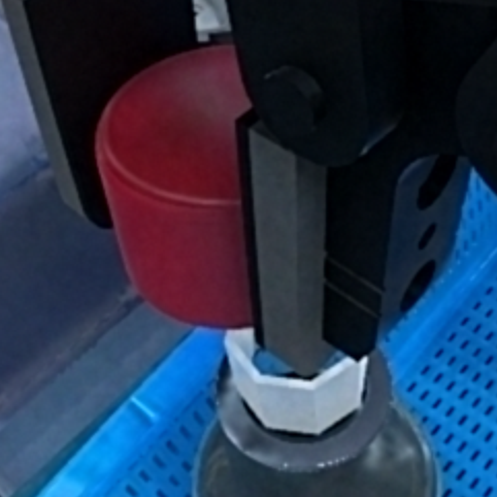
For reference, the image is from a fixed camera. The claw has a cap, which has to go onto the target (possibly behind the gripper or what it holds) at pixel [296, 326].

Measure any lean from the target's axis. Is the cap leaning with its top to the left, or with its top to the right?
Top to the right
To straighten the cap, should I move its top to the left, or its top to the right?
Top to the left
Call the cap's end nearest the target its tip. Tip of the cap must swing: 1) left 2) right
2
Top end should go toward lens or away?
toward
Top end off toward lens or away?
away
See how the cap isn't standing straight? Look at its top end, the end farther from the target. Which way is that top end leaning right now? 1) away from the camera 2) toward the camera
1
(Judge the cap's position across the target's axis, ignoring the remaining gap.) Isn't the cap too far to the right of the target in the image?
No
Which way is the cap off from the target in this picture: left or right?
left
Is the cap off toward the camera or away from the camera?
toward the camera
